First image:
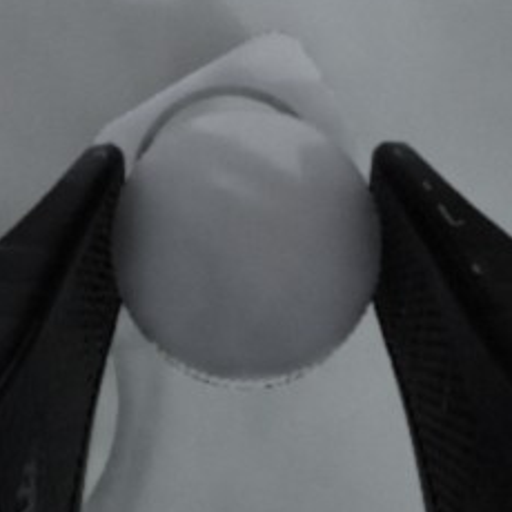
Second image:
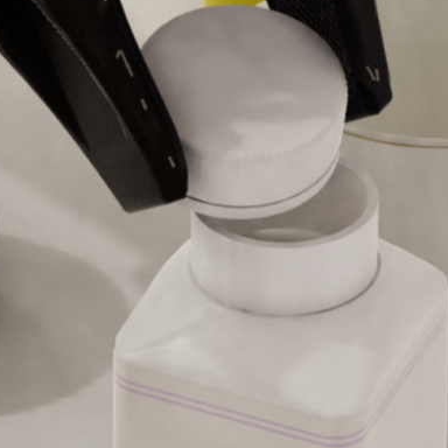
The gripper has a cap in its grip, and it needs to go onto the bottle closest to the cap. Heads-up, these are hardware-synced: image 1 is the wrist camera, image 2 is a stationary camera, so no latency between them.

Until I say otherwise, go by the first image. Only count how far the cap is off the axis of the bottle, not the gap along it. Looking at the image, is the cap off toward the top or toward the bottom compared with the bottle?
It's off toward the bottom of the image.

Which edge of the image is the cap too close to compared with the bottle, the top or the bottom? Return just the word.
bottom

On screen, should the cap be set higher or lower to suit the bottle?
higher

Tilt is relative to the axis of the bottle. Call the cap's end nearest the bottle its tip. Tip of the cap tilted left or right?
Left

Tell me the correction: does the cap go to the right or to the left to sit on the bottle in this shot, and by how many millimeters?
To the left, 4 millimeters

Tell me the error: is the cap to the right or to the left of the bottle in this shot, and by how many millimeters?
To the right, 4 millimeters

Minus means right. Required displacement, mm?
4 mm

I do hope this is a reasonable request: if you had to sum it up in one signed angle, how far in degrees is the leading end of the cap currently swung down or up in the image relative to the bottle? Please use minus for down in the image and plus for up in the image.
-17°

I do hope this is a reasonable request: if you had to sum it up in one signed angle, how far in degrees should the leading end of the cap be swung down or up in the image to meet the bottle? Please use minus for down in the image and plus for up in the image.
+17°

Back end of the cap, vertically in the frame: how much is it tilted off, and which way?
17°, up
